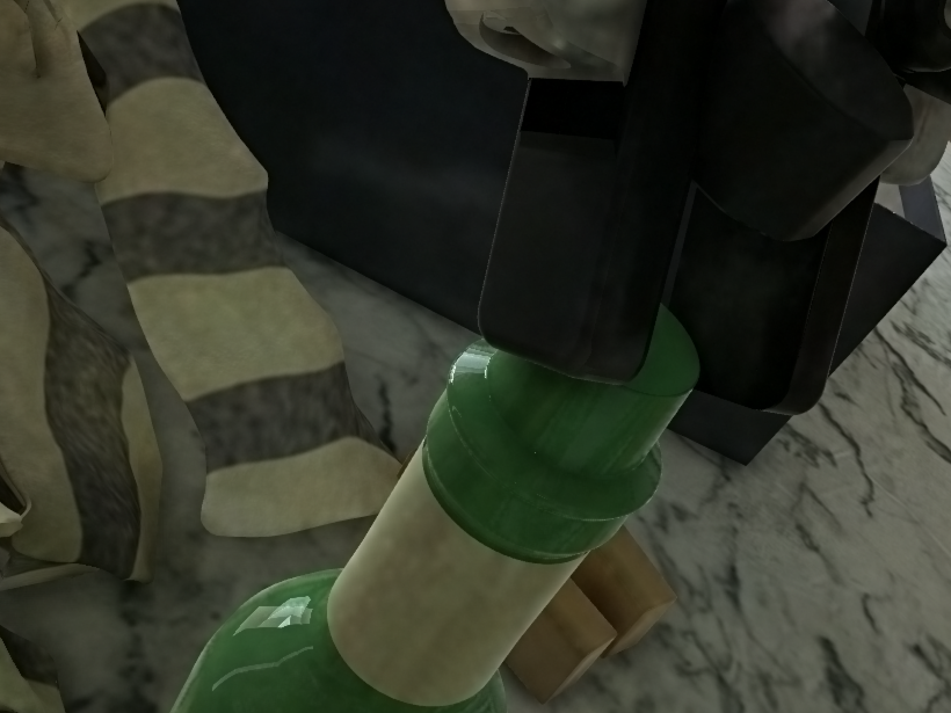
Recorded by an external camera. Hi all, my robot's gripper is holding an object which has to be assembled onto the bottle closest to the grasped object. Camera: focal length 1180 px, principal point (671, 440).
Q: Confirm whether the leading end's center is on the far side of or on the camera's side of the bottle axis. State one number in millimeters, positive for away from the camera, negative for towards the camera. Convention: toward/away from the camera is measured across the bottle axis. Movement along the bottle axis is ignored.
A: +3
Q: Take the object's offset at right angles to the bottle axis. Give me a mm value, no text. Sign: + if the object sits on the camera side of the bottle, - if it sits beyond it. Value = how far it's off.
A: -3
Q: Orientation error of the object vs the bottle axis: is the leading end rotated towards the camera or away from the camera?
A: away
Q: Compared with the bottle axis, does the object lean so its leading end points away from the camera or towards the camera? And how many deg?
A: away, 3°
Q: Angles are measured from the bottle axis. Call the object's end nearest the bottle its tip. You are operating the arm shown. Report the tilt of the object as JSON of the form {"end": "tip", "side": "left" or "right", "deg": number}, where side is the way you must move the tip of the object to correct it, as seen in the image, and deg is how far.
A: {"end": "tip", "side": "right", "deg": 8}
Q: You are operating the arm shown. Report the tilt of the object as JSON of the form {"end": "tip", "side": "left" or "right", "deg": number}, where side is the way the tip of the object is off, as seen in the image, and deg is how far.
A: {"end": "tip", "side": "left", "deg": 8}
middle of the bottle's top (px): (623, 329)
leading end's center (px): (733, 156)
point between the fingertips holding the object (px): (649, 379)
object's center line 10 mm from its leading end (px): (799, 86)
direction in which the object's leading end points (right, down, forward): [-0.61, 0.54, 0.59]
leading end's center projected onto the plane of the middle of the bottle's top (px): (626, 312)
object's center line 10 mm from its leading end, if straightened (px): (789, 75)
